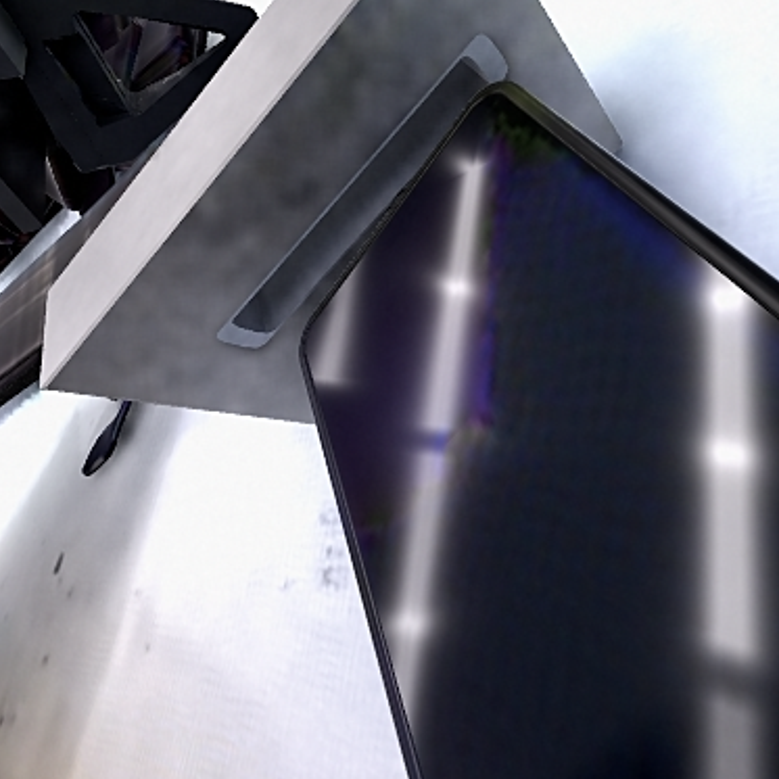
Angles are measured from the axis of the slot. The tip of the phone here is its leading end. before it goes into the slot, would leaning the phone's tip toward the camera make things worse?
no
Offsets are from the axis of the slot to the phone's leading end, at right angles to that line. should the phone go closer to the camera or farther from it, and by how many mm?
closer to the camera, 5.0 mm
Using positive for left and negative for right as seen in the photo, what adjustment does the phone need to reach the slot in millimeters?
+5.9 mm
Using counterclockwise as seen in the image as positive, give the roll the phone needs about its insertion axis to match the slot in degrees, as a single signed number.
-6
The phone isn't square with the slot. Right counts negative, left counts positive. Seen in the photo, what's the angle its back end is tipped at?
2°
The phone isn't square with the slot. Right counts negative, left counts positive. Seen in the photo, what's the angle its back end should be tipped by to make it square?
-2°
